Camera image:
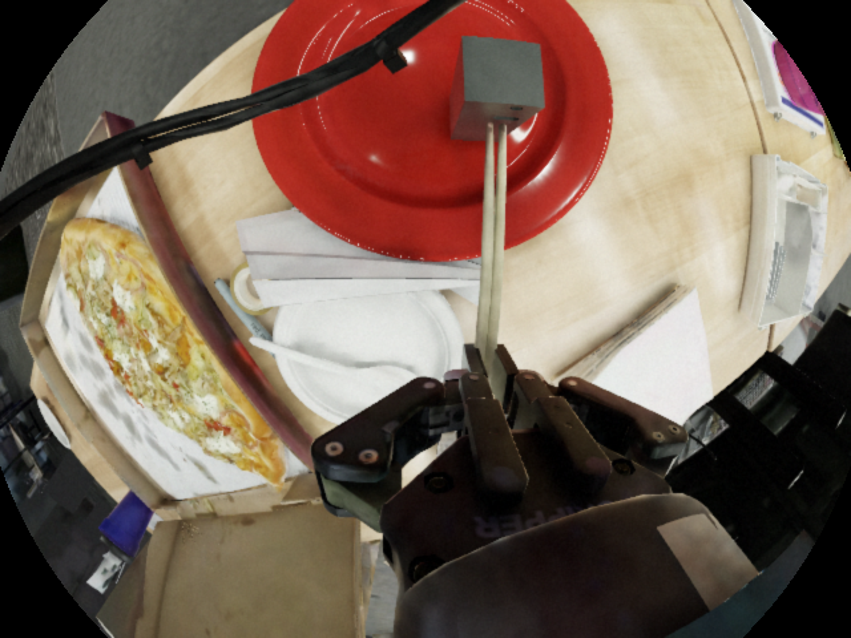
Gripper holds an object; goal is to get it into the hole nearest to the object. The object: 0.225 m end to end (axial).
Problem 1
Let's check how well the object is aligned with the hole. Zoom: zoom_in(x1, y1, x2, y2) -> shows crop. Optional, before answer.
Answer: zoom_in(440, 90, 580, 230)
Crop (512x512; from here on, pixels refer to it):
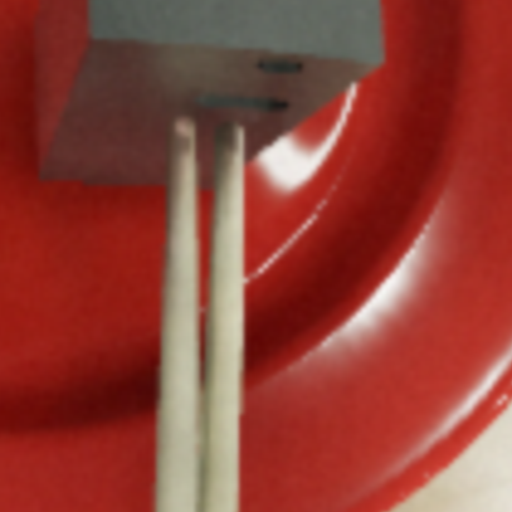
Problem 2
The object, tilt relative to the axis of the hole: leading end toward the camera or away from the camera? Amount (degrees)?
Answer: 9 degrees away
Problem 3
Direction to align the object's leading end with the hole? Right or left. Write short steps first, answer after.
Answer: Leading end at (205, 121), hole at (242, 102)
Gap along the axis ≈ 3.0 mm
Pushed straight in, it lands at (204, 101)
Its miss has a component of 37.9 px left
Scale that way ≈ 7.33 px/mm
Offset = 37.9 / 7.33 = 5.2 mm
Answer: Right
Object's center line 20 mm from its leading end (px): (203, 254)
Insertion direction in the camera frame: [-0.02, -0.92, -0.38]
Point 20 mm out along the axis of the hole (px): (245, 239)
